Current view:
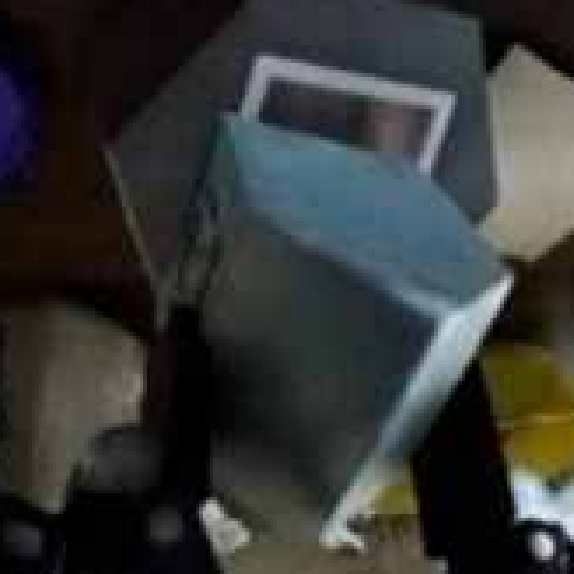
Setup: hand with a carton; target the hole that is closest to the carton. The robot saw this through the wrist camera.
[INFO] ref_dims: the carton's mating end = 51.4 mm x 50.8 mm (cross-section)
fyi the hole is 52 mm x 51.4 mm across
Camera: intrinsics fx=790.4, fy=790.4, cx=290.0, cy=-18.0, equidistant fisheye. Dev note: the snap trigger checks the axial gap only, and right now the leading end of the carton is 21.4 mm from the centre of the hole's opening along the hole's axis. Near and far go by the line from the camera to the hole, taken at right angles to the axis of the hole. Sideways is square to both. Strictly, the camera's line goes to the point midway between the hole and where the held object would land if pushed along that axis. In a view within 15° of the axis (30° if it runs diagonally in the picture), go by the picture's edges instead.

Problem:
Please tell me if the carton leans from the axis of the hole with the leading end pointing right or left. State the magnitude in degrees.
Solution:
right, 7 deg
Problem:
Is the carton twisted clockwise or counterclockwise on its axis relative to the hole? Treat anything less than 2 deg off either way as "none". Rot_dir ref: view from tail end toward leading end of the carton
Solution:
clockwise
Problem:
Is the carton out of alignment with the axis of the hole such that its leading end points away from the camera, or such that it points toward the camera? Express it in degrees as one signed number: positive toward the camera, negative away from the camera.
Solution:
-8
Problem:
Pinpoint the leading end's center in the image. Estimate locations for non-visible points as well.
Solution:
[287, 234]
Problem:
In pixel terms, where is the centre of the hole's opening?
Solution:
[328, 183]
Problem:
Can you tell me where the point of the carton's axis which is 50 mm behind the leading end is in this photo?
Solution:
[333, 357]
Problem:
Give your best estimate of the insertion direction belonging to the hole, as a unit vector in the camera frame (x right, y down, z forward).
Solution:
[-0.35, -0.19, 0.92]
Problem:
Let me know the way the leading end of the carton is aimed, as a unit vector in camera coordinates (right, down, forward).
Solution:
[-0.17, -0.16, 0.97]
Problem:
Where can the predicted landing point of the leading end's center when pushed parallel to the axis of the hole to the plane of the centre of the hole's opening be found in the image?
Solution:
[259, 196]
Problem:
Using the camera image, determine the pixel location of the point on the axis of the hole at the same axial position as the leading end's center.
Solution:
[362, 218]
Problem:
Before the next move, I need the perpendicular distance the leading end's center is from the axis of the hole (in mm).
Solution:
19.4 mm
